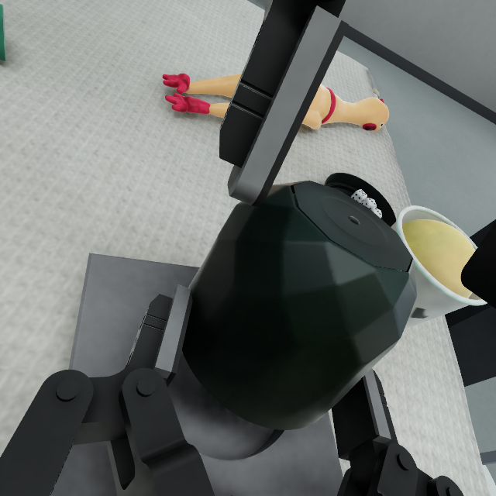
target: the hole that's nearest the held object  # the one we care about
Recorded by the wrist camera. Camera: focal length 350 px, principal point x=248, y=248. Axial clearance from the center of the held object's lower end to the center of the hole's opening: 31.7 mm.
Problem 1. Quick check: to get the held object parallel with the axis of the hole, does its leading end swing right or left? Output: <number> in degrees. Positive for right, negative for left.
3

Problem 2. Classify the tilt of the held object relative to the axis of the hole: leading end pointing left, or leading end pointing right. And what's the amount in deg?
Left, 3°

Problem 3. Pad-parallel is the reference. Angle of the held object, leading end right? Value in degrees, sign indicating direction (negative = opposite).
1

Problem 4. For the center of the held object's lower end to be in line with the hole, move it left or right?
Left

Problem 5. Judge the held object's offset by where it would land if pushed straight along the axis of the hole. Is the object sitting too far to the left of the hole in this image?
No

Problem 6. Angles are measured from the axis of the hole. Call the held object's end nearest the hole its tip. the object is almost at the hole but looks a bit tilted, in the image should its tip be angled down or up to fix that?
its tip should be angled up.

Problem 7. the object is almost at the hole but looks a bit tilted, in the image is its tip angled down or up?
its tip is angled down.

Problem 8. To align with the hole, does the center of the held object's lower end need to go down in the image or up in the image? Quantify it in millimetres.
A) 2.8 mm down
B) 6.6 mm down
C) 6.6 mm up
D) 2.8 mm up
A

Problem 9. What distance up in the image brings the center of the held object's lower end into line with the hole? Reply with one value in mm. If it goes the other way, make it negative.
-2.8

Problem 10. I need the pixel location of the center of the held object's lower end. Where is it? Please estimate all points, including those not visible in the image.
x=261, y=338

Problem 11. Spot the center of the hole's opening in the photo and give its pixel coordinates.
x=229, y=367

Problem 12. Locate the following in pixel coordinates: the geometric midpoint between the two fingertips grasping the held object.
x=267, y=330

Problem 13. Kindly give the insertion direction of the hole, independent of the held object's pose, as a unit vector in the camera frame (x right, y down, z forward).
[-0.40, 0.57, 0.72]

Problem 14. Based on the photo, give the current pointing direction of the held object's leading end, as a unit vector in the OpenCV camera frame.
[-0.43, 0.73, 0.53]

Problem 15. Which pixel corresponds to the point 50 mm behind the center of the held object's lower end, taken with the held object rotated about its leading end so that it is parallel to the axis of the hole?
x=327, y=280
